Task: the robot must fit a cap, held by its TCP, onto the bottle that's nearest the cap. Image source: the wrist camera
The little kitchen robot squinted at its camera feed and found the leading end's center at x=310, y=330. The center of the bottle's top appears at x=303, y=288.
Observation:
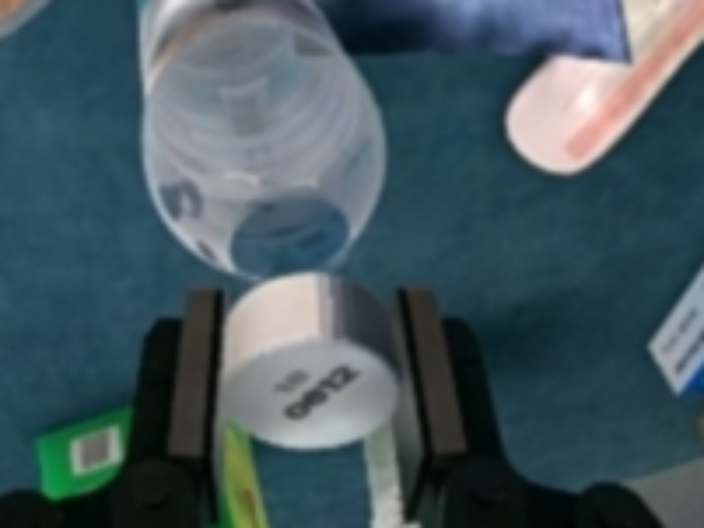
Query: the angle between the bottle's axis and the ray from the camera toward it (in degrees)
46.2
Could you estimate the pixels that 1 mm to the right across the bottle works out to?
5.1
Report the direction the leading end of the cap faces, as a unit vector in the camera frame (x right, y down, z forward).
[-0.01, -0.62, 0.79]
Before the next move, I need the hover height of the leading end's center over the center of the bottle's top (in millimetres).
14.2
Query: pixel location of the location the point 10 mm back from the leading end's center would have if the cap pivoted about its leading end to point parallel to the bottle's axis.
x=321, y=373
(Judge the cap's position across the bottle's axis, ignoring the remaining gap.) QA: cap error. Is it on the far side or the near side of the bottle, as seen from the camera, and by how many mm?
Near side, 3.6 mm
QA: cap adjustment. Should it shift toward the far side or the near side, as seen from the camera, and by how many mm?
Far side, 3.6 mm
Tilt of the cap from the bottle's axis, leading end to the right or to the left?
Right
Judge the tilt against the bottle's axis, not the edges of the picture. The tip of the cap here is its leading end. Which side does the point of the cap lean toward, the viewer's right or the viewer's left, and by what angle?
The viewer's right, 9.8°
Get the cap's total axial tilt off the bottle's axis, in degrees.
10.1
